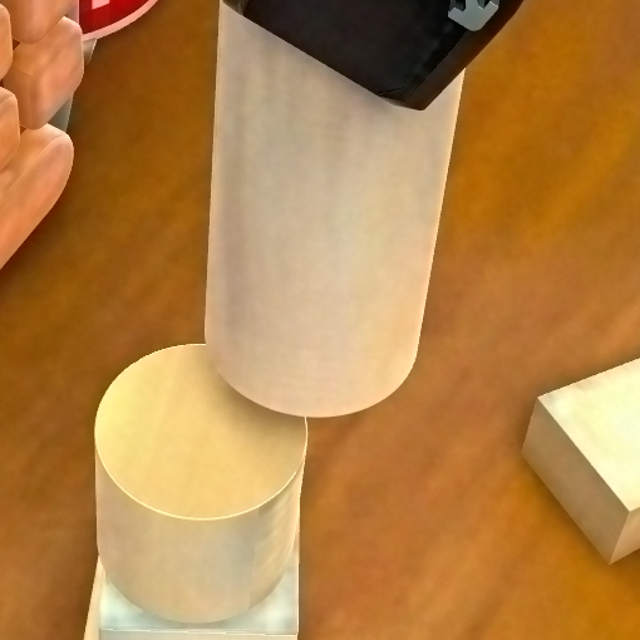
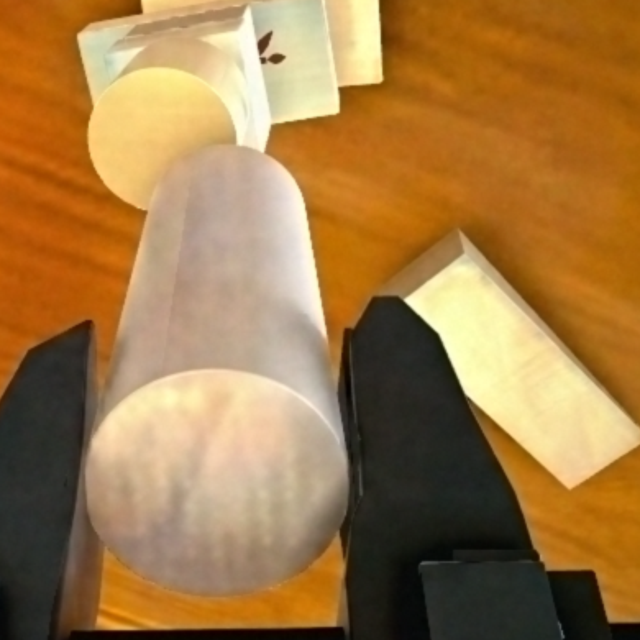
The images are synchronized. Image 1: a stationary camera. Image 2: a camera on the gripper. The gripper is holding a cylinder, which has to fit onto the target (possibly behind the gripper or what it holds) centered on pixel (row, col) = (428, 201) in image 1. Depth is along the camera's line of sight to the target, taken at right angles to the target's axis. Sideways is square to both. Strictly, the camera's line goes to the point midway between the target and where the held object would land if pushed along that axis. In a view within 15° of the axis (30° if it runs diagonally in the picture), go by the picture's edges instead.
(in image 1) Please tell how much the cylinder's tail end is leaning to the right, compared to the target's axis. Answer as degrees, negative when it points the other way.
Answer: -0.5
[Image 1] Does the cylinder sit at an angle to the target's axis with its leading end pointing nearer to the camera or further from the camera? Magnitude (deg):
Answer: Nearer, 4.9°
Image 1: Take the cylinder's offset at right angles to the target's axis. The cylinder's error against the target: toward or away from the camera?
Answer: Away
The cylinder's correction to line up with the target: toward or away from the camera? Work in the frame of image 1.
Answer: Toward
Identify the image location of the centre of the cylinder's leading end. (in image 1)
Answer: (311, 336)
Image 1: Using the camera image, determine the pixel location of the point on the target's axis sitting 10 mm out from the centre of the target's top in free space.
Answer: (204, 387)
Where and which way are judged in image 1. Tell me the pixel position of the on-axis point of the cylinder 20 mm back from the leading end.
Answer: (322, 236)
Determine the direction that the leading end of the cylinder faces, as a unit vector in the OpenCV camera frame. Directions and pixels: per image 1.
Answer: [-0.12, 0.64, 0.76]
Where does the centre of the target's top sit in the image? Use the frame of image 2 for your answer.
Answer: (162, 142)
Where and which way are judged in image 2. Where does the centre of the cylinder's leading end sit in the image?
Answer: (227, 219)
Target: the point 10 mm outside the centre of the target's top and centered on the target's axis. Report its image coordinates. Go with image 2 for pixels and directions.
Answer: (154, 158)
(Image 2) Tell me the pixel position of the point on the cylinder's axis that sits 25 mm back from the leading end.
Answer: (225, 269)
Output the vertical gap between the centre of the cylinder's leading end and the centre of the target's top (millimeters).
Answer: 8 mm
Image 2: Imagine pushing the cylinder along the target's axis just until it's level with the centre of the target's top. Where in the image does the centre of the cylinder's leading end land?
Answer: (231, 204)
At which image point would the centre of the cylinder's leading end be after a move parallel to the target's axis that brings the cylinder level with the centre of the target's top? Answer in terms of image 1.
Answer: (307, 370)
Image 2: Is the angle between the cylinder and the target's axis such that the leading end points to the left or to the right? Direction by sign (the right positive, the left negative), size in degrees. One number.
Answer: -4.1
